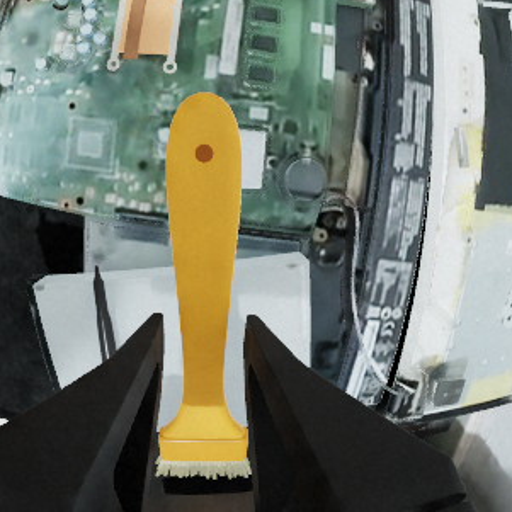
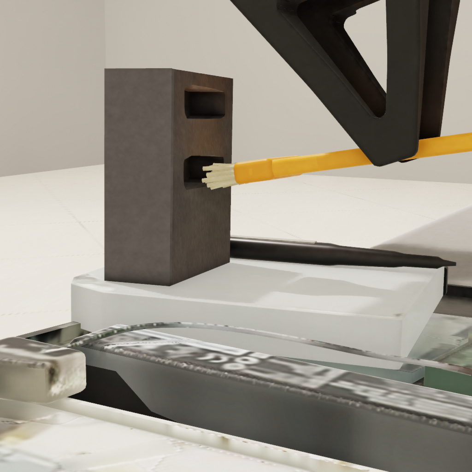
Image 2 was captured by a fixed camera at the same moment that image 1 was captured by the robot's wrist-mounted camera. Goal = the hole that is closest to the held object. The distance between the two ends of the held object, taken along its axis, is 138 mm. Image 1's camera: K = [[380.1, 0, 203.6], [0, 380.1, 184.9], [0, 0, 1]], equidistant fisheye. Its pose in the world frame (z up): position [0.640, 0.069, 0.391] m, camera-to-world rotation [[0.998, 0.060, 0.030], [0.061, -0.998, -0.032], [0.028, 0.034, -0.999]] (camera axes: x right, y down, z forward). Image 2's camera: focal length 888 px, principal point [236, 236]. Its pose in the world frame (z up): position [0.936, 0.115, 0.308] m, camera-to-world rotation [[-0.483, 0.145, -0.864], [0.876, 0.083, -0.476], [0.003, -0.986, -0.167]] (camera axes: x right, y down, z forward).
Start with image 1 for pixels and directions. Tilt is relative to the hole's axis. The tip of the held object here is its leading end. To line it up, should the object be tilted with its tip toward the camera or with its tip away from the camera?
Tilt it 10° with its tip toward the camera.

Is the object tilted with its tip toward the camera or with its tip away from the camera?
It's tilted 10° with its tip away from the camera.

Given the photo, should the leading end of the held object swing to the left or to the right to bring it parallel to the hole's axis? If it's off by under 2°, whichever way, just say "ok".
right

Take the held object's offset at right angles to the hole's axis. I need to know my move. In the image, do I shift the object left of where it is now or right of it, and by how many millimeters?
Right of it, 2.1 mm

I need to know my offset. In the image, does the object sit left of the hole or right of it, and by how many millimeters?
Left of it, 2.1 mm

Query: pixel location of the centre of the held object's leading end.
[203, 472]

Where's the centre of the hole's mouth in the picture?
[210, 484]

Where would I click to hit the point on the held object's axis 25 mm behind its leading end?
[203, 434]

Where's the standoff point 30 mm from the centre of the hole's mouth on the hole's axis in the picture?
[203, 432]

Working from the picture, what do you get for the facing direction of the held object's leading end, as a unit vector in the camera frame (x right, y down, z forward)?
[0.00, 0.98, 0.20]

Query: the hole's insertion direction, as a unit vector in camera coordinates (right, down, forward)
[0.10, 0.99, 0.04]

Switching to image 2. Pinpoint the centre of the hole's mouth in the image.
[205, 170]

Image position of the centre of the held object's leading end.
[223, 175]

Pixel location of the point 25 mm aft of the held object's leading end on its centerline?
[285, 166]

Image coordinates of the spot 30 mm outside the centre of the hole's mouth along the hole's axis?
[282, 173]

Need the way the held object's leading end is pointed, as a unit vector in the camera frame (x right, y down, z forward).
[-0.89, 0.09, 0.44]

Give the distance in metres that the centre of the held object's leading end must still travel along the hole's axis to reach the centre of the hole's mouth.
0.0066 m

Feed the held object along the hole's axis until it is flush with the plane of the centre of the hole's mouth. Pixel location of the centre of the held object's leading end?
[207, 174]

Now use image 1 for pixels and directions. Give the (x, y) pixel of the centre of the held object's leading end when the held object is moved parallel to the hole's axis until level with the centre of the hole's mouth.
[205, 482]

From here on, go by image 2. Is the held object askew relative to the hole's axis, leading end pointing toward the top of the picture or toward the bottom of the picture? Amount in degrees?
9° down
